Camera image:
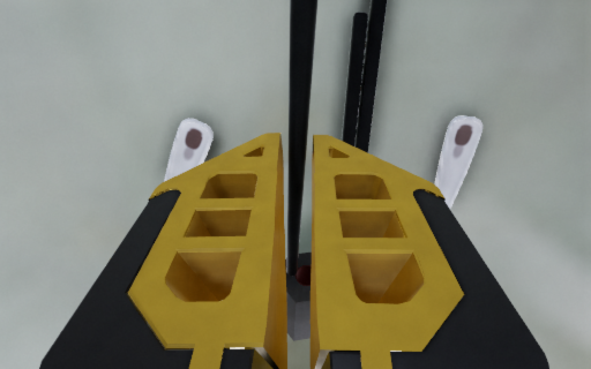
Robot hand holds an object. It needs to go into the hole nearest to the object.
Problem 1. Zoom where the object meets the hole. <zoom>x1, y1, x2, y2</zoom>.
<zoom>240, 210, 360, 330</zoom>
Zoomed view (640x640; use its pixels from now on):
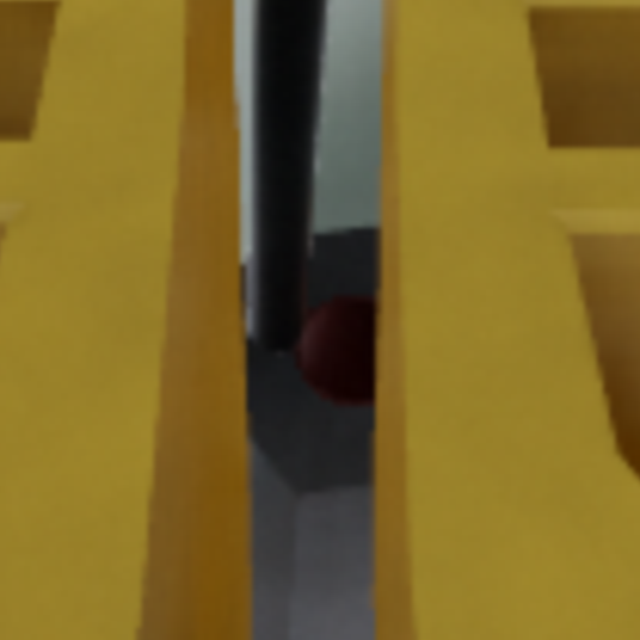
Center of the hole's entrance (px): (355, 349)
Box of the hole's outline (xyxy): [299, 300, 411, 401]
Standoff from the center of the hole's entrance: 1.4 mm
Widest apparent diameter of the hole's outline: 112 px
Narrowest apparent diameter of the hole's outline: 100 px
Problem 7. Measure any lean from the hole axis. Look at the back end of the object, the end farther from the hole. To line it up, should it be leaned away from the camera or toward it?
Toward it
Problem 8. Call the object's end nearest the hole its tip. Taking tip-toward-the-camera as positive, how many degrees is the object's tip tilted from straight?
6 degrees
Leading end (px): (276, 337)
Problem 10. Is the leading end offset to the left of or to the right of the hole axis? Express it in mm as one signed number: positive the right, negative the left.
-6.3
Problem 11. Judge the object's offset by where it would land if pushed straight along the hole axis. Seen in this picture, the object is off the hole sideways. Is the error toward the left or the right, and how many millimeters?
Toward the left, 6.3 mm
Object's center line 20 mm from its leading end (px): (284, 170)
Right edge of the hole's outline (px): (411, 354)
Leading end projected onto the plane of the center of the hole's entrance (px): (276, 346)
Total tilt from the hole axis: 6°
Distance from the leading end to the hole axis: 6.3 mm
